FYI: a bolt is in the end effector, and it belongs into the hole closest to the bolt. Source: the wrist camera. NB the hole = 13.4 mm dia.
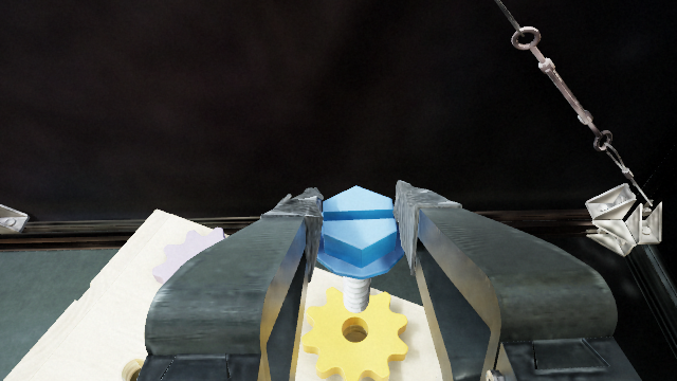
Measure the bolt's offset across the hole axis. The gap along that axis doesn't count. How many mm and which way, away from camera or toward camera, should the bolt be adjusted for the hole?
4.2 mm away from the camera.
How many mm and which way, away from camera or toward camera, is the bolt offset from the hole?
4.2 mm toward the camera.
